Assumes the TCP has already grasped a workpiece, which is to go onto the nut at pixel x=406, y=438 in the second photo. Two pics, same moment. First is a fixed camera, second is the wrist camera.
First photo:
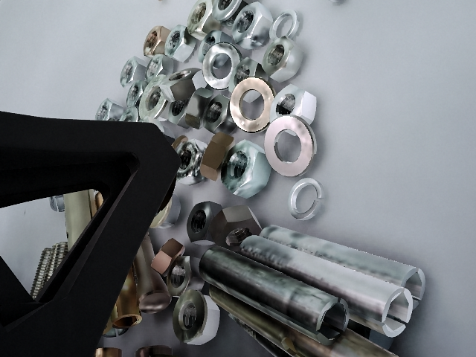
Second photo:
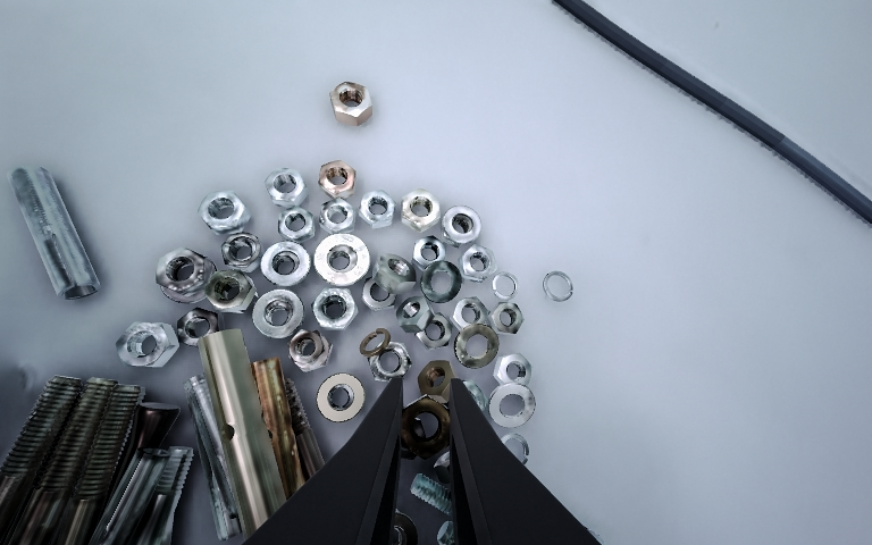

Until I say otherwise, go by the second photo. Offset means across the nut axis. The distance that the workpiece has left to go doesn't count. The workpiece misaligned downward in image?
No
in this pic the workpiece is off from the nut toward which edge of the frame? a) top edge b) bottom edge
a
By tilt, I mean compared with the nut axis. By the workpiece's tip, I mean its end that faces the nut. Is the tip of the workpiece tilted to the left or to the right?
The tip is tilted to the right.
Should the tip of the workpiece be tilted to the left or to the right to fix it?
The tip should be tilted to the left.
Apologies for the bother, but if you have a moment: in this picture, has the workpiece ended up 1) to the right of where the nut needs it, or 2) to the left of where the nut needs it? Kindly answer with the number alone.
1
